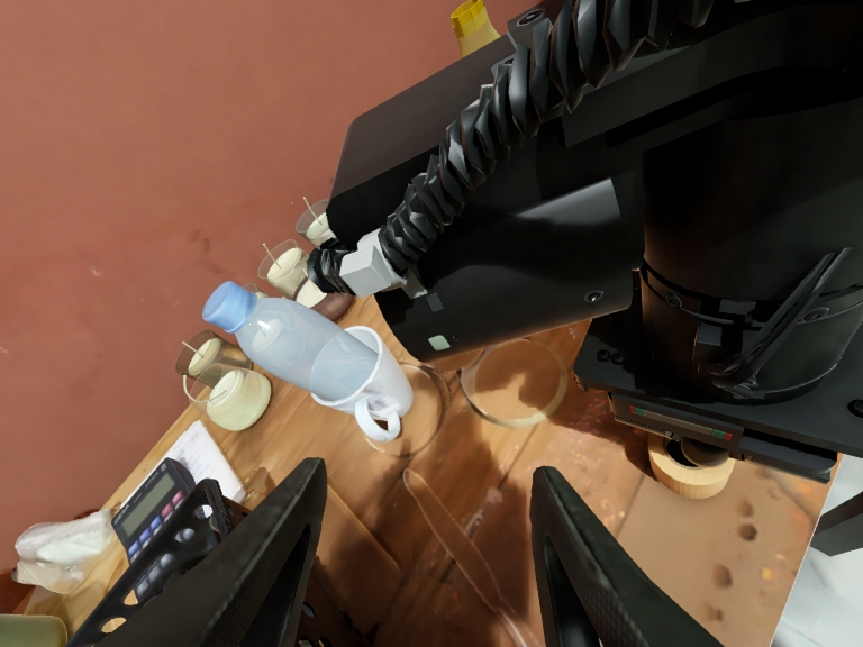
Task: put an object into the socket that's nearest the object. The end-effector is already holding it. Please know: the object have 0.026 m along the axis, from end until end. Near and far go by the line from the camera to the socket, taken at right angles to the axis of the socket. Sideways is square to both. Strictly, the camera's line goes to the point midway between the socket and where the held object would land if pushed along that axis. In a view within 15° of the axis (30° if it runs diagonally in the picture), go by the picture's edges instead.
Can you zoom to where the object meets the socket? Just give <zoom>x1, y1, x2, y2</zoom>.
<zoom>610, 370, 770, 530</zoom>
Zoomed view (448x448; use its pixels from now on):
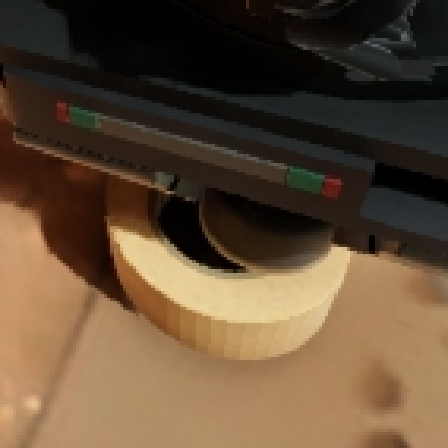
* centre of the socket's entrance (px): (221, 215)
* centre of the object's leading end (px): (264, 223)
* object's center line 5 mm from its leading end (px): (266, 213)
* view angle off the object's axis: 25°
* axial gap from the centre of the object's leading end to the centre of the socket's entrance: 2.7 mm
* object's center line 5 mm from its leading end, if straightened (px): (265, 216)
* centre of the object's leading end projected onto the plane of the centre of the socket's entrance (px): (263, 227)
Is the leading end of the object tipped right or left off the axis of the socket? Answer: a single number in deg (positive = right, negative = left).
-1
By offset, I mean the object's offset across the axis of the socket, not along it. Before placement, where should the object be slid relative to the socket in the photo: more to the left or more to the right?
It should be slid more to the left.
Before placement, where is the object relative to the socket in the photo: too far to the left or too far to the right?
It's too far to the right.
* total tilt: 8°
